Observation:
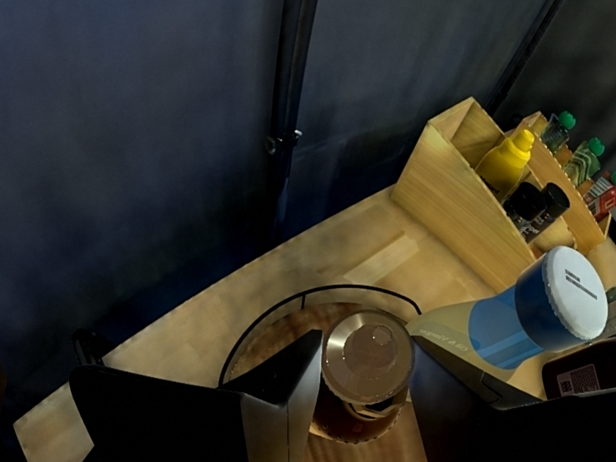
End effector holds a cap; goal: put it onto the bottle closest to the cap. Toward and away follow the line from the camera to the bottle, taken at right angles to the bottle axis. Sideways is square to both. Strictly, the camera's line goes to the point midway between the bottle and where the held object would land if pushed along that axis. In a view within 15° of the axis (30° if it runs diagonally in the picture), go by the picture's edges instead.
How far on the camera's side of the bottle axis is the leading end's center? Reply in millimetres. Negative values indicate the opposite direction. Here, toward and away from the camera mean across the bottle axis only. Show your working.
Leading end at (363, 362), bottle at (382, 387)
Gap along the axis ≈ 18.0 mm
Pushed straight on, it lands at (351, 371)
Its miss has a component of 20.4 px closer to the camera
Scale that way ≈ 2.3 px/mm
Offset = 20.4 / 2.3 = 8.9 mm
=> 8.9

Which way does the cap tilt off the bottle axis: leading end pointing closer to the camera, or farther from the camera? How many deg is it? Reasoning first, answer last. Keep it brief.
If it were straight, the cap would be seen about 20° from end-on
It's seen about 12° from end-on
Its rear end leans 20 - 12 = 8° closer to the camera, so its leading end points farther from the camera
=> 8 degrees farther

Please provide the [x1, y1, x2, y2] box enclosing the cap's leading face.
[320, 322, 404, 405]

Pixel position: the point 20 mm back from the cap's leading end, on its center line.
(371, 351)

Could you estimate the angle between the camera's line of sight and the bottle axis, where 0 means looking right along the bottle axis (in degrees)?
20

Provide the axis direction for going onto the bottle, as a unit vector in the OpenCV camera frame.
[-0.19, 0.42, 0.89]

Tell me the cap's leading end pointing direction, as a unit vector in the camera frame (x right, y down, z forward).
[-0.03, 0.41, 0.91]

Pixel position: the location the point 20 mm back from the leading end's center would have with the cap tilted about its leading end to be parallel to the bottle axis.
(381, 349)

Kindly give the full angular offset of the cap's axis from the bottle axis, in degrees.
9
